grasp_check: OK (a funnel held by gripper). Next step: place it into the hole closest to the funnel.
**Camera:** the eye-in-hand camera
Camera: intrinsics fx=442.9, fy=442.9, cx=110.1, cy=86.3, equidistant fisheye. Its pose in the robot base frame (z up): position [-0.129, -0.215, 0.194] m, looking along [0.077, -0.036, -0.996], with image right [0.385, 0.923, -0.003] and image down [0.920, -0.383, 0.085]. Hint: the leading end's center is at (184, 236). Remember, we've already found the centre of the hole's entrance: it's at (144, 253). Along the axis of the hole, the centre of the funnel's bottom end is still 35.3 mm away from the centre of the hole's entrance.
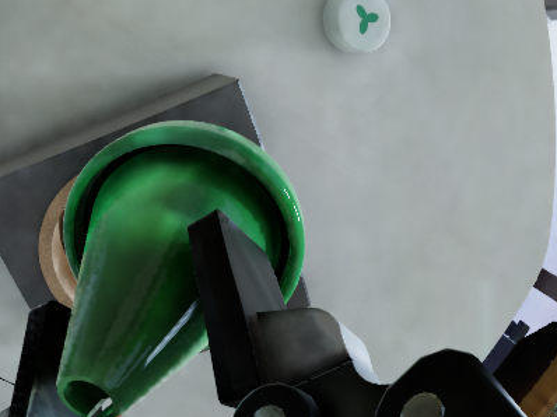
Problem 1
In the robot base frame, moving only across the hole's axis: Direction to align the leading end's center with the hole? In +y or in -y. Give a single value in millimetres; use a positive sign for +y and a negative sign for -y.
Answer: -17.0
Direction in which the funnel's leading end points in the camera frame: [0.37, -0.10, 0.93]
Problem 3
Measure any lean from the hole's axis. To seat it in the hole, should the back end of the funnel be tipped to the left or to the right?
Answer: right
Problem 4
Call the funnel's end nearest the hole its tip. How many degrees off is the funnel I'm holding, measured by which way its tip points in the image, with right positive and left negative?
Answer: 21°
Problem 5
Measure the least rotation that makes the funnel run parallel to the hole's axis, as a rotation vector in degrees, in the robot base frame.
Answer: [-20, 7, 0]
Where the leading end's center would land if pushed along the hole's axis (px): (169, 197)
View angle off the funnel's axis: 28°
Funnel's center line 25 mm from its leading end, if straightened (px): (199, 277)
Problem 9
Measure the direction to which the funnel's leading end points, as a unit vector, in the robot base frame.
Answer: [0.12, 0.34, -0.93]
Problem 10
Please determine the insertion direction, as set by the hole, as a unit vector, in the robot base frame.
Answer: [0.00, 0.00, -1.00]
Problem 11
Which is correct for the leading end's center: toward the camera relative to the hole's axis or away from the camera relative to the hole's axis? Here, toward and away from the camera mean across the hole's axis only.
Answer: Toward
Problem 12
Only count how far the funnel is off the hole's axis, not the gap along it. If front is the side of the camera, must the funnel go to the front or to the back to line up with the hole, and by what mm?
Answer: To the back, 20.1 mm.
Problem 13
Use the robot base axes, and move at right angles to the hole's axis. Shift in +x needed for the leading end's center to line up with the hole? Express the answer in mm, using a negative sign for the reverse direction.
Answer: 17.9
